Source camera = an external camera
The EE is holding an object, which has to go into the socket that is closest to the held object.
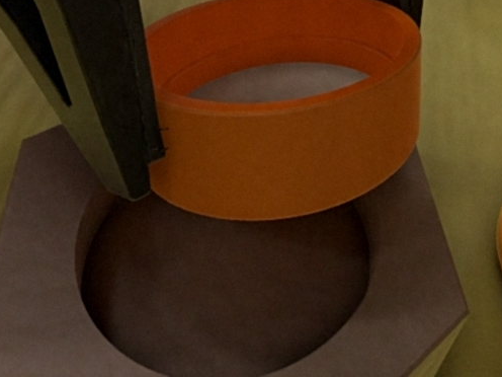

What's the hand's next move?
Tilt the object's top 10° to the right and 18° toward the viewer, pivoting on its lower end. Move the object 5.9 mm to the left and 12.1 mm toward the viewer. Then push it straight in.
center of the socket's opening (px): (238, 221)
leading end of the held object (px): (283, 130)
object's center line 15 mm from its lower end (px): (278, 56)
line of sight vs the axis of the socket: 32°
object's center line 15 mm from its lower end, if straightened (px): (292, 72)
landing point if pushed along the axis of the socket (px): (278, 166)
